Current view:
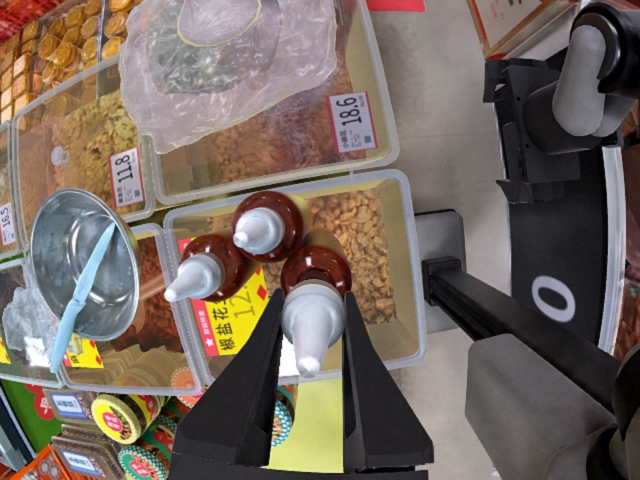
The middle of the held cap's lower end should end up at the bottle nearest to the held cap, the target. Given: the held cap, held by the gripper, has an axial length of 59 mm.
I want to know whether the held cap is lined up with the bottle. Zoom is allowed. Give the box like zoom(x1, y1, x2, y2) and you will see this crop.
zoom(230, 220, 410, 400)
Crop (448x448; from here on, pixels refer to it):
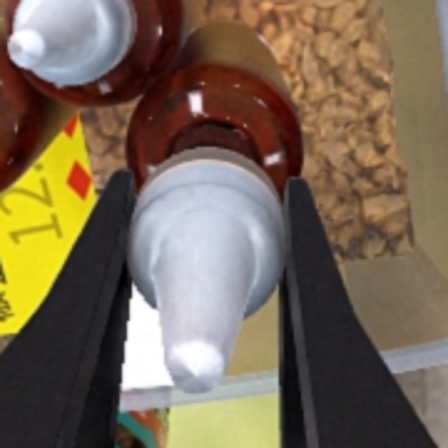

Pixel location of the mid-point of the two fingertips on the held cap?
(209, 190)

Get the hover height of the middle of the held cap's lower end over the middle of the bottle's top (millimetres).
38.2

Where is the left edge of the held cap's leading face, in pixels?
(135, 207)

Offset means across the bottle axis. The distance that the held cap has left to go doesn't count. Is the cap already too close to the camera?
Yes

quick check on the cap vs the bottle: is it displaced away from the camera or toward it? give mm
toward the camera, 5.3 mm

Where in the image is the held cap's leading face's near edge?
(218, 146)

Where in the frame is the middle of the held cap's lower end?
(208, 217)

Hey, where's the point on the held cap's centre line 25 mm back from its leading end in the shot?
(205, 269)

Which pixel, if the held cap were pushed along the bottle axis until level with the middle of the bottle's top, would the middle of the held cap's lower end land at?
(215, 164)

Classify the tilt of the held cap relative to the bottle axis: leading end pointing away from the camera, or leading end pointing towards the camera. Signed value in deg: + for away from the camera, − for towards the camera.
-1

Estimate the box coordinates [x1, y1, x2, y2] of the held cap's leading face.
[135, 146, 282, 283]

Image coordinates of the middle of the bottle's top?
(209, 185)
